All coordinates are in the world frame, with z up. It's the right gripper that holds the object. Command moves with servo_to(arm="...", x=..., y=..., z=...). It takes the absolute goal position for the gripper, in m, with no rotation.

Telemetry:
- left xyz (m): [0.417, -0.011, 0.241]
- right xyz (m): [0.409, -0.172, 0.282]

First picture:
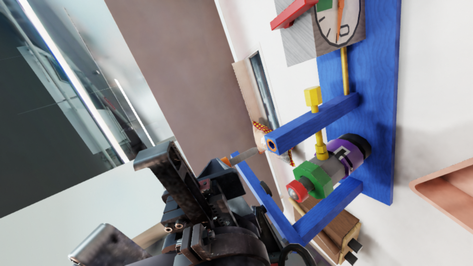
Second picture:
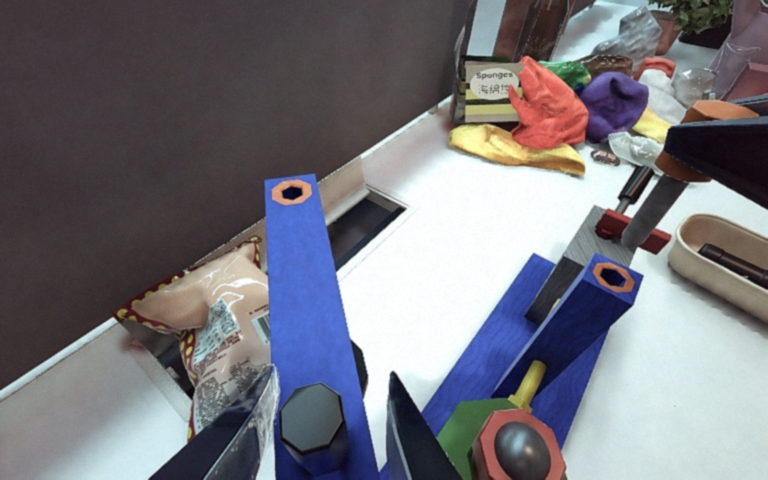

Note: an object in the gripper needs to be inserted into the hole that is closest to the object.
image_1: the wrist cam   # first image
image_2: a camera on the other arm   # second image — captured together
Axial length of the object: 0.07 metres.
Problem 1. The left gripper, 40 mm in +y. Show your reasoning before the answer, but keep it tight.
Now at [0.417, -0.011, 0.241]
Move by [0.000, 0.040, 0.000]
x: 0.417 + 0.000 = 0.417
y: -0.011 + 0.040 = 0.029
z: 0.241 + 0.000 = 0.241
Final answer: servo_to(arm="left", x=0.417, y=0.029, z=0.241)
